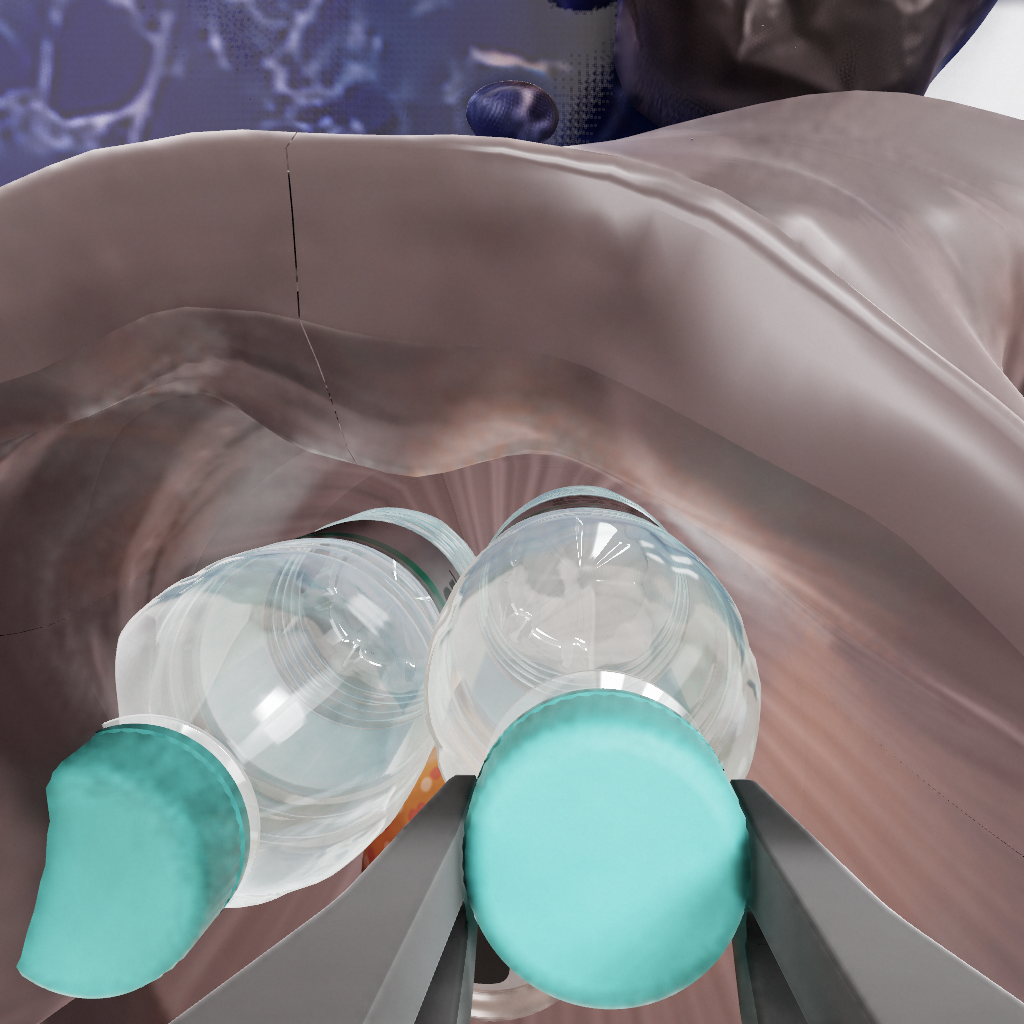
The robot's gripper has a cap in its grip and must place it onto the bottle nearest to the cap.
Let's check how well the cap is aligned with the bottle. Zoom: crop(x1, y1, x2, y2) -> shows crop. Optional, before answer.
crop(200, 454, 770, 1024)
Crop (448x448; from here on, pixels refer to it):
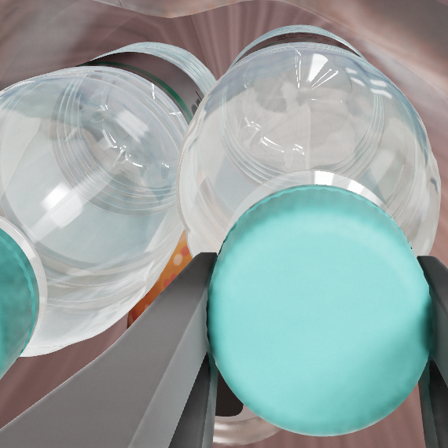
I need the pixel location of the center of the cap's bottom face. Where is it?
(315, 285)
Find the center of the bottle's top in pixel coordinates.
(312, 261)
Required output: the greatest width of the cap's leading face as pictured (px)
207 px
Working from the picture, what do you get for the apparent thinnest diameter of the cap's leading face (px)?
201 px
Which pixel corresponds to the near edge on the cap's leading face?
(306, 183)
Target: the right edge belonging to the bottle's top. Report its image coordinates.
(405, 255)
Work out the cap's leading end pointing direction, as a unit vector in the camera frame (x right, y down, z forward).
[0.07, 0.01, 1.00]
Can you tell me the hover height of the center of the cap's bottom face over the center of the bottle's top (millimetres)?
15 mm
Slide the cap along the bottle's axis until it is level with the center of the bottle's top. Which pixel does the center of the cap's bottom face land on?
(312, 250)
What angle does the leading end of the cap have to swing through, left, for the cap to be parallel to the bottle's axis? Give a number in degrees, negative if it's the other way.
0.1
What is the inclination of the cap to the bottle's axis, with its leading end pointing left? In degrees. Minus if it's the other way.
-0.1
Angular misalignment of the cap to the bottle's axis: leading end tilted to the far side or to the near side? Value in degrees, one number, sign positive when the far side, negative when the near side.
4.9
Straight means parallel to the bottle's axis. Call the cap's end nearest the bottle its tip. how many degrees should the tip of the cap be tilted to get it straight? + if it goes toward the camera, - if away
+4.9°
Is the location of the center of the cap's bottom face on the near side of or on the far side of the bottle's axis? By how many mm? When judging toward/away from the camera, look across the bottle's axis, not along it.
near side, 2 mm
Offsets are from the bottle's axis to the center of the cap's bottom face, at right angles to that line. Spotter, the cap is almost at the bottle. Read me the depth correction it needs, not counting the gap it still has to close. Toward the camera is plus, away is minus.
-2 mm
